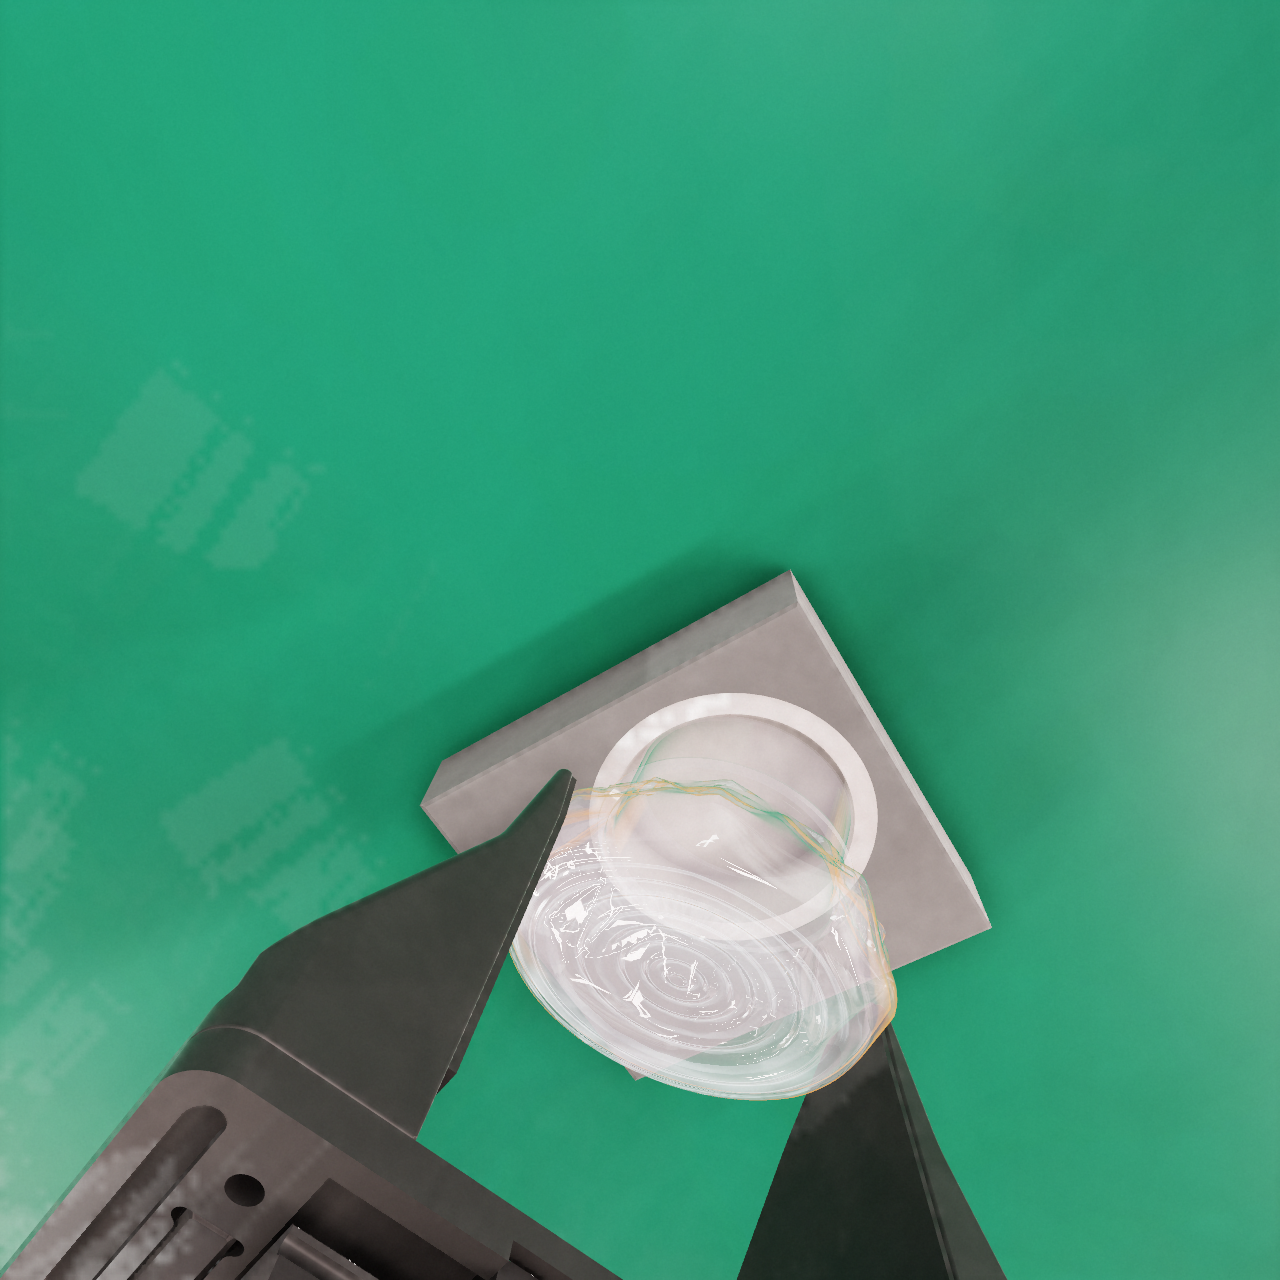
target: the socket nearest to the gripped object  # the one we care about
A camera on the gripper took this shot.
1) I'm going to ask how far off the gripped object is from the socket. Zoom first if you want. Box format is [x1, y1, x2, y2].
[430, 430, 1120, 1120]
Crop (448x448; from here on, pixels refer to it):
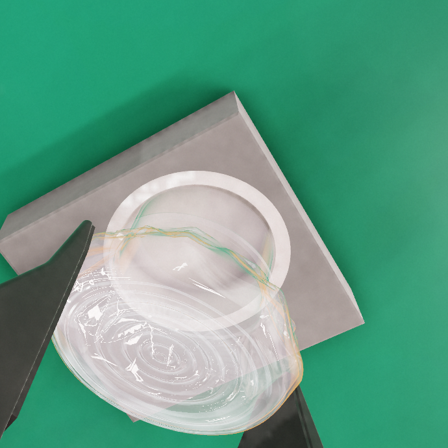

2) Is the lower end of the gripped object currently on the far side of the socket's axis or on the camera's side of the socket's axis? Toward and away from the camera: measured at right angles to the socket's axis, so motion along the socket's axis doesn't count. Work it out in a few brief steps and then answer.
Leading end at (202, 241), socket at (196, 255)
Gap along the axis ≈ 9.5 mm
Pushed straight in, it lands at (201, 225)
Its miss has a component of 29.5 px towards the camera
Scale that way ≈ 2.82 px/mm
Offset = 29.5 / 2.82 = 10.5 mm
Answer: Camera's side

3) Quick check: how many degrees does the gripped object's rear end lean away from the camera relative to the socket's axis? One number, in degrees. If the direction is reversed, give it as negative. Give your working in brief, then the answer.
Leading end at (202, 241)
30 mm back along its center line: (174, 321)
If it were straight, that would be at (206, 304)
The difference has a component of 20.3 px away from the camera
At about 3.27 px/mm, that's 20.3 / 3.27 = 6.2 mm
Its rear end leans asin(6.2 / 30) = 12° that way, so its leading end points towards the camera
Answer: 12

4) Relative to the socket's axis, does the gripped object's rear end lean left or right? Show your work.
Leading end at (202, 241)
30 mm back along its center line: (174, 321)
If it were straight, that would be at (206, 304)
The difference has a component of 33.5 px left
At about 3.96 px/mm, that's 33.5 / 3.96 = 8.5 mm
Its rear end leans asin(8.5 / 30) = 16° that way, so its leading end points right
Answer: Left
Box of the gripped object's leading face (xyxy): [135, 185, 274, 292]
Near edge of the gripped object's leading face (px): (195, 185)
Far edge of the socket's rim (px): (199, 320)
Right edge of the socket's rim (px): (275, 252)
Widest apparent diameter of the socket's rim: 158 px
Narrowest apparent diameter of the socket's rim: 135 px
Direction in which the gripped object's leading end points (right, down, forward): [0.32, -0.56, 0.77]
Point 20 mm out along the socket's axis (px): (197, 293)
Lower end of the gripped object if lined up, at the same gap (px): (196, 272)
